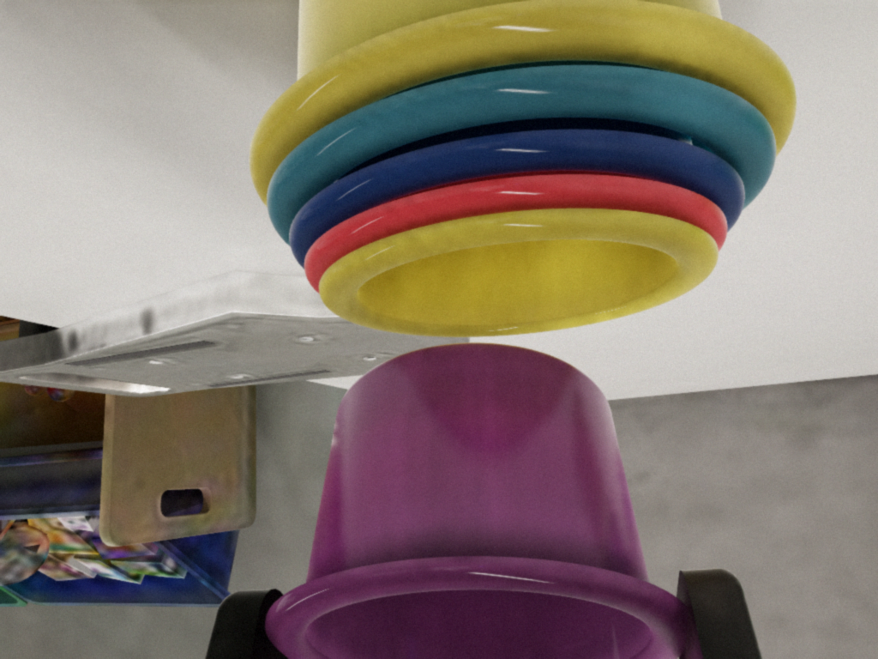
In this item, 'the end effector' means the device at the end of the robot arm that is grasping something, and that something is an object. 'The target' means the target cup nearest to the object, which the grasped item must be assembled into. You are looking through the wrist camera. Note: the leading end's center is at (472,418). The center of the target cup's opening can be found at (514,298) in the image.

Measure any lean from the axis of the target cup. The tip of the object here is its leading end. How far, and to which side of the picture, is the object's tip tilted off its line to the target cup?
2° to the right
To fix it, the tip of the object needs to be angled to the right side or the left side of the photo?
It needs to be angled to the left side.
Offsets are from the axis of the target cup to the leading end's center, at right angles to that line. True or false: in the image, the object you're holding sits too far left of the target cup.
True
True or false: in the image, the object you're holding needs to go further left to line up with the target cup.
False
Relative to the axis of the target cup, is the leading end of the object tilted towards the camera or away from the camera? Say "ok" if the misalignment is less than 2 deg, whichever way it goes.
Away
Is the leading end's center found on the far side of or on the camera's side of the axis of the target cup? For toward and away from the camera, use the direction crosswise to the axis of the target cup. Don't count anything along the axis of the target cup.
Far side
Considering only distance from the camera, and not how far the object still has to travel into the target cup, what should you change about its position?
Move it closer to the camera
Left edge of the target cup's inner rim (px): (356,311)
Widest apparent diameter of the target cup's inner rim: 330 px
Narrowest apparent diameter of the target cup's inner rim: 86 px
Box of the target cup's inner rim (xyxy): [353, 242, 682, 333]
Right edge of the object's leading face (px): (603,412)
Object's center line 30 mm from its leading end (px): (475,587)
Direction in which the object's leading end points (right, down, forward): [0.02, -0.76, 0.65]
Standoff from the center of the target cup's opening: 18.8 mm
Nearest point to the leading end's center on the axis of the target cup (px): (524,409)
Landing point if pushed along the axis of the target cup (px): (465,316)
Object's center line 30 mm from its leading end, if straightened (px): (485,596)
